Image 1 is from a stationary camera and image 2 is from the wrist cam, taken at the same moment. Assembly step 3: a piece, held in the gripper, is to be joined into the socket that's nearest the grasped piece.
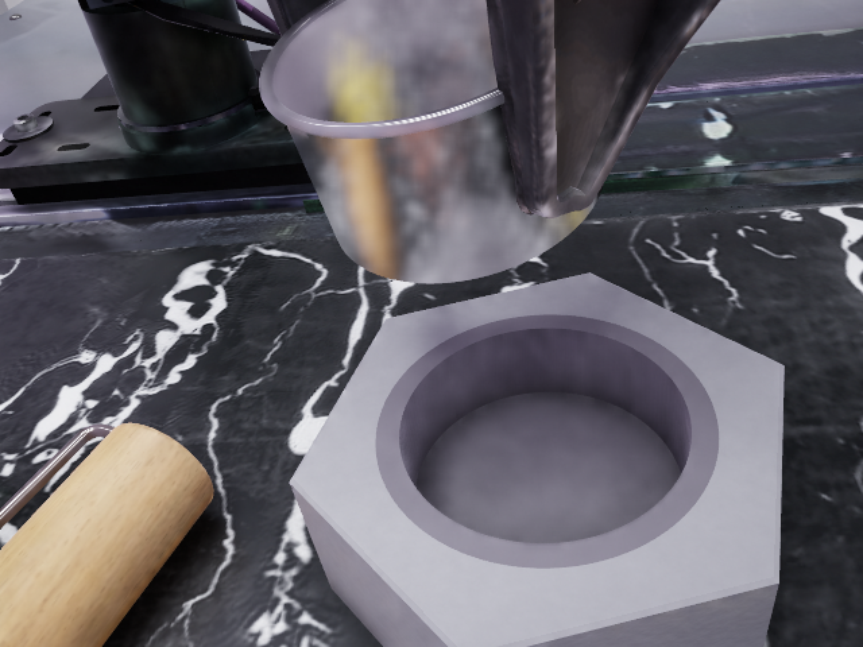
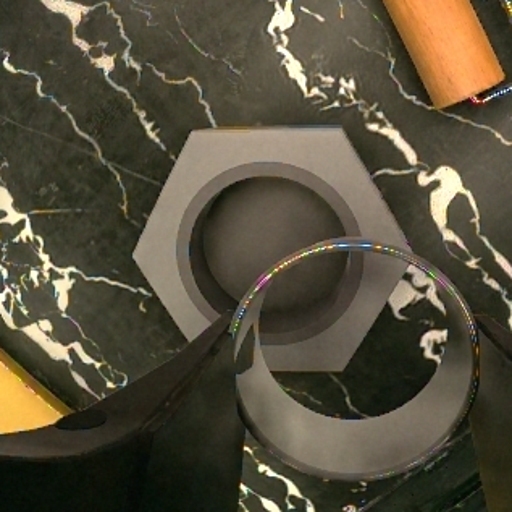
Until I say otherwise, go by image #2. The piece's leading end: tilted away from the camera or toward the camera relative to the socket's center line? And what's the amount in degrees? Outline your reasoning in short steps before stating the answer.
If it were straight, the piece would be seen about 24° from end-on
It's seen about 15° from end-on
Its back end leans 24 - 15 = 9° toward the camera, so its leading end points away from the camera
Answer: Away, 9°

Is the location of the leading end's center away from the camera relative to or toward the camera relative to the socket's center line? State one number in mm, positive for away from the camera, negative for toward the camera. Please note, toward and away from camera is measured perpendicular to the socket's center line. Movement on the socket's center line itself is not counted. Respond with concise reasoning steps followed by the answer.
Image #2: leading end at (352, 332), socket at (267, 257)
Image #1: leading end at (464, 186), socket at (540, 420)
Let g be the gap along the axis, d the offset away from image #2's camera, and s the offset to the right in image #2
s ≈ 31.7 mm
In image #2 it looks 8.8 mm out along the axis: 0.3 g + 0.92 d - 0.26 s = 8.8
In image #1 it looks 48.8 mm out along the axis: 0.68 g + 0.38 d + 0.62 s = 48.8
Solving: g = 39.8 mm, d = 5.6 mm
Answer: +5.6

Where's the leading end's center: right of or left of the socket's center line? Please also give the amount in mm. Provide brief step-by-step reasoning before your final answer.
Leading end at (352, 332), socket at (267, 257)
Gap along the axis ≈ 39.4 mm
Pushed straight in, it lands at (350, 289)
Its miss has a component of 87.7 px right
Scale that way ≈ 2.76 px/mm
Offset = 87.7 / 2.76 = 31.8 mm
Answer: Right, 31.8 mm

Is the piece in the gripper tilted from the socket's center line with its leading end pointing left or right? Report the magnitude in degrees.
Right, 3°
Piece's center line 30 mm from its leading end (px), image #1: (428, 53)
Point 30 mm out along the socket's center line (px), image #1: (532, 307)
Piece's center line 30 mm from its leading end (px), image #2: (353, 364)
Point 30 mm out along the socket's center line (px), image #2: (254, 284)
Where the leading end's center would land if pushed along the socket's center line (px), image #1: (483, 331)
